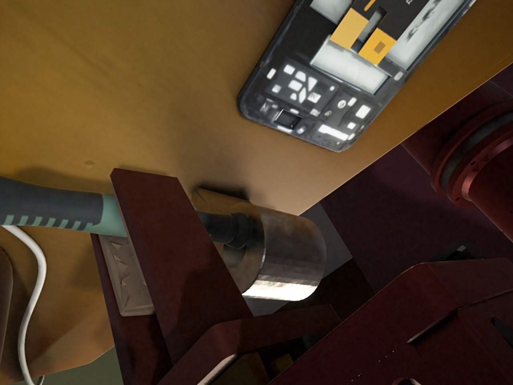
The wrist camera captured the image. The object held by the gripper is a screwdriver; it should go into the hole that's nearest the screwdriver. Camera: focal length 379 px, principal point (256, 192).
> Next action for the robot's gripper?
Swing the screwdriver's back end 3° toward the top of the picture and 4° further from the camera, pivoting on its leading end. Shift the screwdriver 7.6 mm toward the bottom of the picture and 4.1 mm further from the camera. Then guide it straight in.
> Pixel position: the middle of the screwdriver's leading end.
(243, 230)
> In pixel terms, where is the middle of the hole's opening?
(234, 248)
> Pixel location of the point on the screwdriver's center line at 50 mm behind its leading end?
(127, 216)
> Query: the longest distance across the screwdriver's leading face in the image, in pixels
33 px
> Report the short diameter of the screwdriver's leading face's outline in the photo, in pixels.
21 px
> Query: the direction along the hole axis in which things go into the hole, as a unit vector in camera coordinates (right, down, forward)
[0.77, 0.22, 0.60]
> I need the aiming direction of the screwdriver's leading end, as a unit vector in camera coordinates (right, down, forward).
[0.73, 0.16, 0.66]
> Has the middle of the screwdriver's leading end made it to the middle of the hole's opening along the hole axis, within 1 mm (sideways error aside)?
yes
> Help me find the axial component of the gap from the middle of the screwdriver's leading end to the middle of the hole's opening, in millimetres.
0.0 mm
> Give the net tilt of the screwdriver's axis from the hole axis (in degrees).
5°
